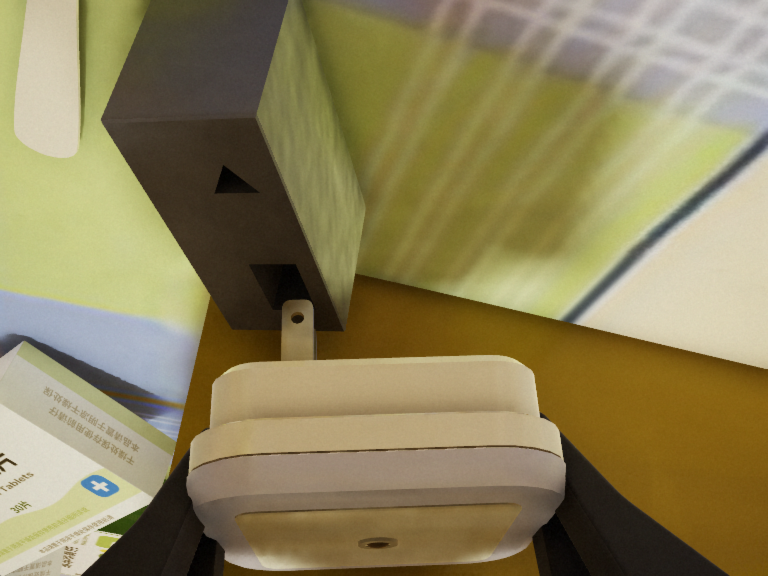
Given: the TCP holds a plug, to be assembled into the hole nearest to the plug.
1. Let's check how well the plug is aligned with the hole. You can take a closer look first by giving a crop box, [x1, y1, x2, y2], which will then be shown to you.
[70, 150, 440, 520]
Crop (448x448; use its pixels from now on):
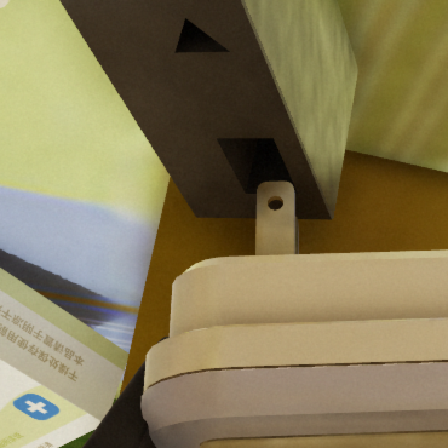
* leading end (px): (278, 199)
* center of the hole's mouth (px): (258, 167)
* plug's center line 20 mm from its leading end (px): (277, 305)
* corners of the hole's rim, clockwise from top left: (216, 138), (273, 138), (298, 194), (245, 193)
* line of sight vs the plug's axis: 63 deg
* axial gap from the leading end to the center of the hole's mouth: 4.2 mm
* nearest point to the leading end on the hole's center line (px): (254, 187)
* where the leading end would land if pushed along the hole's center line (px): (282, 179)

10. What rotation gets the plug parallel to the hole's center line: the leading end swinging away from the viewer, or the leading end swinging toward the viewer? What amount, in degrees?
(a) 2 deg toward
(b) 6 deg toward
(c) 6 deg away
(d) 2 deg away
d

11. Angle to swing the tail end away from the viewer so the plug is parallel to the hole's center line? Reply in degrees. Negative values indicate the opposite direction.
-2

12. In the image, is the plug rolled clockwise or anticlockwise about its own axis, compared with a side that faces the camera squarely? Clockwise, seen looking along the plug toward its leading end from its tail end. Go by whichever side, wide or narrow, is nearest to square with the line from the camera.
anticlockwise

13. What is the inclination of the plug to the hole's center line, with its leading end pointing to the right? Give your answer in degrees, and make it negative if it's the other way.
-10

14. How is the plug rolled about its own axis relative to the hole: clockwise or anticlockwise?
clockwise

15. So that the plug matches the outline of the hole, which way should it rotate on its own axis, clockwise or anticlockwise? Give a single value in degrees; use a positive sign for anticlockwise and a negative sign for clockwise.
11

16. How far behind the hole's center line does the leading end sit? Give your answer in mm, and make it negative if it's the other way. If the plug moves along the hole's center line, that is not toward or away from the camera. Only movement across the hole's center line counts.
2.6

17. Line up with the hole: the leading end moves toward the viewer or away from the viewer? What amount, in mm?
2.6 mm toward
